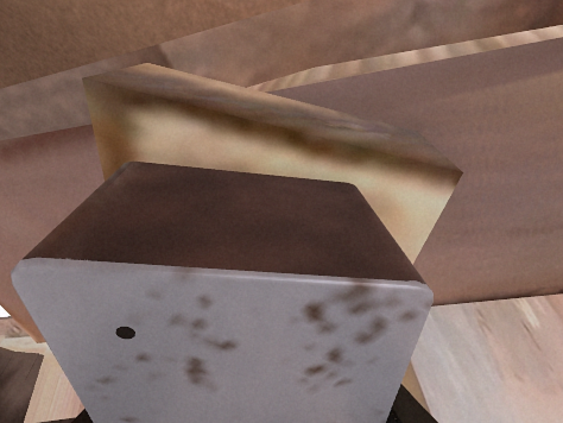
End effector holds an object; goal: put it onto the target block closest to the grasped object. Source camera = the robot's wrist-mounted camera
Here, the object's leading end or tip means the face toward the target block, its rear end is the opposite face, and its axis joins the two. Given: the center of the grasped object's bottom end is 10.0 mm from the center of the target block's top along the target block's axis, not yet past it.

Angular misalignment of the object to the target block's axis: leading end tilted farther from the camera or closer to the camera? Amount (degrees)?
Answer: Farther, 4°
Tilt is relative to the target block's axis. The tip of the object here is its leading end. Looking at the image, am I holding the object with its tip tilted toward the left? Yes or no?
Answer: Yes
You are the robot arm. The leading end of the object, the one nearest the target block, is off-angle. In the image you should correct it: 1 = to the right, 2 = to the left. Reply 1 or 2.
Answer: 1
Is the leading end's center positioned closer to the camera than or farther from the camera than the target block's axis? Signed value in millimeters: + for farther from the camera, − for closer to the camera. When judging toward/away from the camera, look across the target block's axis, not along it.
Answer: +4.4
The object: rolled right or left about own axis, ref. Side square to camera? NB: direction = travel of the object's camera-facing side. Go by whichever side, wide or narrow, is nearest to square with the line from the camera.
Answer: Left
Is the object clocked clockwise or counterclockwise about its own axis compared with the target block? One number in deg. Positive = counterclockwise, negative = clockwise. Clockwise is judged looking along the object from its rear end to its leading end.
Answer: +7
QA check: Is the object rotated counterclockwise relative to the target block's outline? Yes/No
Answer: Yes
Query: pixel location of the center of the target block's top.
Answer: (253, 299)
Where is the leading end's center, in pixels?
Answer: (249, 331)
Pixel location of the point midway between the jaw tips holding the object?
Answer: (251, 357)
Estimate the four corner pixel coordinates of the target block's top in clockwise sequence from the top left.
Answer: (81, 84), (479, 142), (336, 404), (143, 376)
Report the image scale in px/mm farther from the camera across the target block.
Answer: 1.8
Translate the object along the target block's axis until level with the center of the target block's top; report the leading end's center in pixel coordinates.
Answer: (253, 307)
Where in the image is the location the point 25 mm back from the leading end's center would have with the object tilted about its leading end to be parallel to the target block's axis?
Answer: (237, 415)
